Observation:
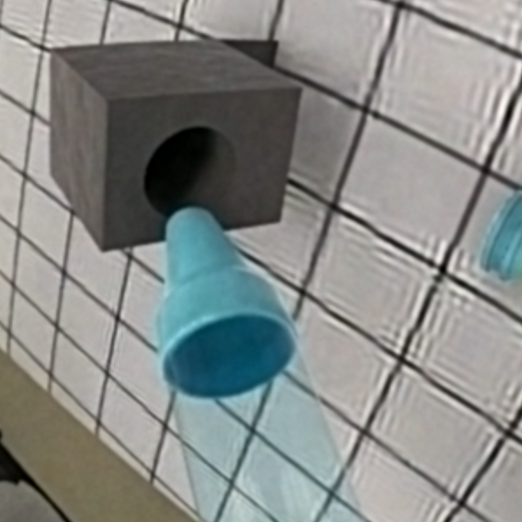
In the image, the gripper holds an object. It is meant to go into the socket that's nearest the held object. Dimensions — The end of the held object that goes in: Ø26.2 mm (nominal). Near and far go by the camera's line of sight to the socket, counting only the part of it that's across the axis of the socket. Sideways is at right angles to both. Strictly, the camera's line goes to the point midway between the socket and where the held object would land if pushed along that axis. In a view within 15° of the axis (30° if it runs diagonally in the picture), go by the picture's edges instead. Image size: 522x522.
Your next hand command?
Tilt the object's back end 17° right, pivoting on its leading end. Shift the object 9.5 mm right and 4.9 mm to the near side. Then push it straight in.
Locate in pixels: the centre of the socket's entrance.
[191, 173]
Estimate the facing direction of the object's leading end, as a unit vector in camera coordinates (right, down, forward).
[-0.23, -0.72, 0.66]
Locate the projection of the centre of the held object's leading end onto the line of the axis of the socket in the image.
[205, 187]
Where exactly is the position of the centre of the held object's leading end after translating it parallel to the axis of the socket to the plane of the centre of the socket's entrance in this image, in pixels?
[176, 209]
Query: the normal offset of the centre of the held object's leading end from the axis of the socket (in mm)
10.7
